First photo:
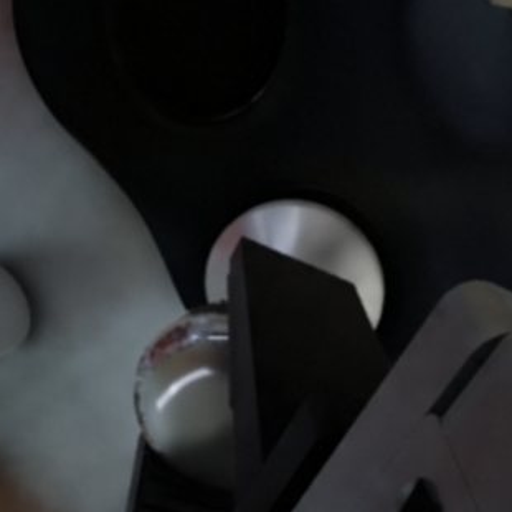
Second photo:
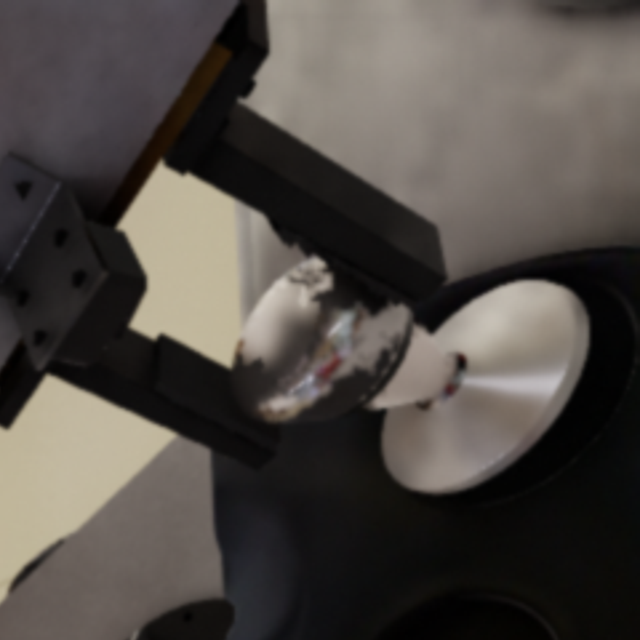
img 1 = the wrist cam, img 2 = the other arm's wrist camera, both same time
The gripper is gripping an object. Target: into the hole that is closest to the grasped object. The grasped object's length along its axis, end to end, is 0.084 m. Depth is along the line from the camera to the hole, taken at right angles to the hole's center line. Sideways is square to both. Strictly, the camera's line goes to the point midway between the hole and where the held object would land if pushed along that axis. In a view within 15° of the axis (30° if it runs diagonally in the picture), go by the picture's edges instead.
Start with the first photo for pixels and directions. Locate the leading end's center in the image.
(295, 287)
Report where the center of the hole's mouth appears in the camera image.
(306, 280)
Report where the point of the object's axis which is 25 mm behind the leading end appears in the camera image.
(279, 315)
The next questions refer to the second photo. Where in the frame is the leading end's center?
(483, 393)
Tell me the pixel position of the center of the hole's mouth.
(499, 395)
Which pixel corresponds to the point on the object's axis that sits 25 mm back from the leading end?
(425, 376)
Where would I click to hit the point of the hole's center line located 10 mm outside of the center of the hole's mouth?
(483, 391)
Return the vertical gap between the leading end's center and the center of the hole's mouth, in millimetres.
9.0
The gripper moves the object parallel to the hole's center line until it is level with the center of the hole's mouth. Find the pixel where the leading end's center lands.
(498, 397)
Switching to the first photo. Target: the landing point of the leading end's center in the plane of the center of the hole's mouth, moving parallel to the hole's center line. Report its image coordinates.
(306, 279)
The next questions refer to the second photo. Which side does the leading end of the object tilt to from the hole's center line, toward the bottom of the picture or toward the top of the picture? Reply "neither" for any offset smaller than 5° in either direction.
neither
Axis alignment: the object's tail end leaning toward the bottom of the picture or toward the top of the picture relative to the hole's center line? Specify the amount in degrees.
1° up
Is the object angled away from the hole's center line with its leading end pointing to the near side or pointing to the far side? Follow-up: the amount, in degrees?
14° to the near side
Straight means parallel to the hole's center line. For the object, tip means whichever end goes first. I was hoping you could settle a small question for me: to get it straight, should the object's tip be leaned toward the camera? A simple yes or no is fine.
No
